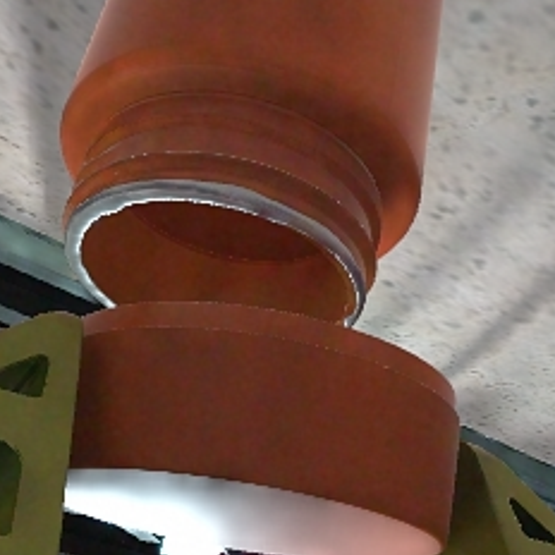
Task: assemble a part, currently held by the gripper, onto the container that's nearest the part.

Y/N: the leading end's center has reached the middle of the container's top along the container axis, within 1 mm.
no
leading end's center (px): [258, 379]
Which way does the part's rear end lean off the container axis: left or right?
right
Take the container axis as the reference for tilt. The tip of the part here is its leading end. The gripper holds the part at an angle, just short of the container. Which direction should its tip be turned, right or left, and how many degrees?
Right, 3 degrees
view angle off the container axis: 60°
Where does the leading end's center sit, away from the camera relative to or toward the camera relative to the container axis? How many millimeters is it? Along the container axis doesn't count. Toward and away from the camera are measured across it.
away, 0.2 mm
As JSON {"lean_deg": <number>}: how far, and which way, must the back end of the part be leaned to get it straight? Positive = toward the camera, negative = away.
{"lean_deg": 7}
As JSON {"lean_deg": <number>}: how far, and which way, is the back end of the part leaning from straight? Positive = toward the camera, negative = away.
{"lean_deg": -7}
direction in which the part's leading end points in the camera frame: [0.15, -0.91, 0.39]
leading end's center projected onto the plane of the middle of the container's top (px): [275, 298]
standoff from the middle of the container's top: 12.2 mm
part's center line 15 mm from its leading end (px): [239, 496]
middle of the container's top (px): [212, 283]
